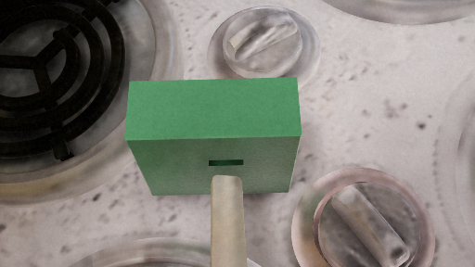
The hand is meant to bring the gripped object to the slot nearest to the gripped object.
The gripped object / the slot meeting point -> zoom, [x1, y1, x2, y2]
[160, 127, 300, 267]
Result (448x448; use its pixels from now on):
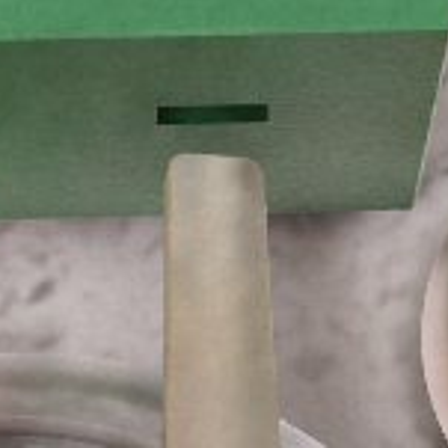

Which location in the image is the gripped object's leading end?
(214, 161)

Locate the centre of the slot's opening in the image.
(211, 114)

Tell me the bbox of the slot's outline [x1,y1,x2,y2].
[153, 103, 268, 125]

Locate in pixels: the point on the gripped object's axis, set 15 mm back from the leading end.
(214, 292)

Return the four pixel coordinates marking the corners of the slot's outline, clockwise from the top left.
(153, 106), (268, 103), (268, 122), (156, 125)

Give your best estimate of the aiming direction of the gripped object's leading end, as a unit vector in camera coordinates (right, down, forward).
[-0.01, -0.85, 0.52]

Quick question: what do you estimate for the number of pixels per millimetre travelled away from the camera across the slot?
3.6

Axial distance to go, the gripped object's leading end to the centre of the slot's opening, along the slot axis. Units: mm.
6.6 mm

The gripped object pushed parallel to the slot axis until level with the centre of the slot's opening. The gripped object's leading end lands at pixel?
(213, 106)

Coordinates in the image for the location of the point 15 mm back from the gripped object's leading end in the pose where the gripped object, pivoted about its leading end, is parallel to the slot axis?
(215, 296)

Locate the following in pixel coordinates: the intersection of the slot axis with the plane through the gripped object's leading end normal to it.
(212, 169)

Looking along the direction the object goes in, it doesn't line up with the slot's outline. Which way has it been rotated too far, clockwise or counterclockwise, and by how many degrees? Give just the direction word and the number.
clockwise 10

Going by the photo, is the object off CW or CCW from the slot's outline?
It's off 10° CW.

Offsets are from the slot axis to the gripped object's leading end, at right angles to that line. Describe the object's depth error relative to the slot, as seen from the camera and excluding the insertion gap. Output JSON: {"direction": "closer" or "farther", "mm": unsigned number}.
{"direction": "closer", "mm": 2.4}

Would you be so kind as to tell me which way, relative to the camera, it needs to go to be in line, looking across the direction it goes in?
Away from the camera

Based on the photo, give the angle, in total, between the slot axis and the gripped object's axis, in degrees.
5

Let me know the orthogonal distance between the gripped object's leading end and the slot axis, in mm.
2.4
